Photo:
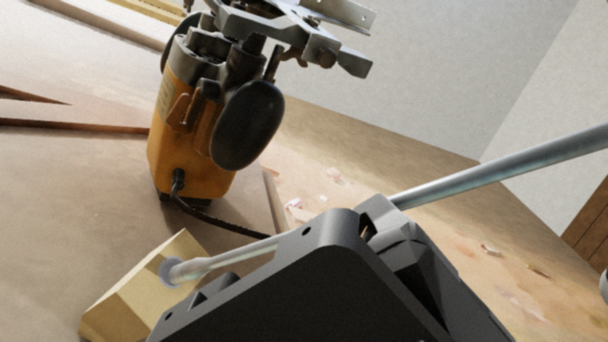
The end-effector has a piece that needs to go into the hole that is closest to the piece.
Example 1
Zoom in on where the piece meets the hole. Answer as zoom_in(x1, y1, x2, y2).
zoom_in(140, 210, 240, 310)
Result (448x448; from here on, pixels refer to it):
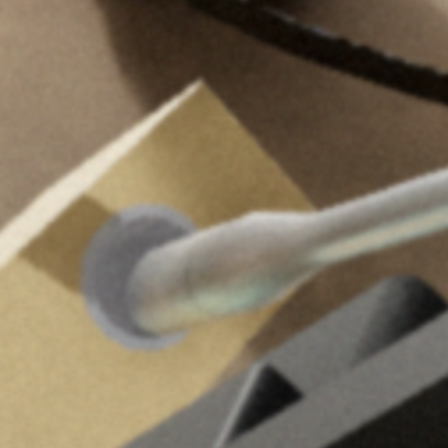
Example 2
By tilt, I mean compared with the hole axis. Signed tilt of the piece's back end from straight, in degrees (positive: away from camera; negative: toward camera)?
-6°
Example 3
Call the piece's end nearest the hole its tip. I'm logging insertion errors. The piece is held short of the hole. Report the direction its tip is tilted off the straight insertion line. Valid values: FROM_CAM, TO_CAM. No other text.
FROM_CAM
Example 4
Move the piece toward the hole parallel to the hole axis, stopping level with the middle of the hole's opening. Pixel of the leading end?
[156, 296]
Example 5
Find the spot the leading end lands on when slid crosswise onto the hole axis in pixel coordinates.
[159, 269]
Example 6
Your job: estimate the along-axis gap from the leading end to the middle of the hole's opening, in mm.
3.4 mm
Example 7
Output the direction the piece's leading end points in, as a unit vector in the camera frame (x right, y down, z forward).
[-0.65, 0.32, 0.70]
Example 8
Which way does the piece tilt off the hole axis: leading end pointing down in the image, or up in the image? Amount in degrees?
Up, 6°
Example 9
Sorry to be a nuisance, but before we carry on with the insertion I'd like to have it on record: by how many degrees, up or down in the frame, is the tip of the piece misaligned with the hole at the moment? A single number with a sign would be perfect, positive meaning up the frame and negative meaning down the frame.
+6°
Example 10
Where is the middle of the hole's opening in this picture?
[148, 276]
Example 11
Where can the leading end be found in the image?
[167, 289]
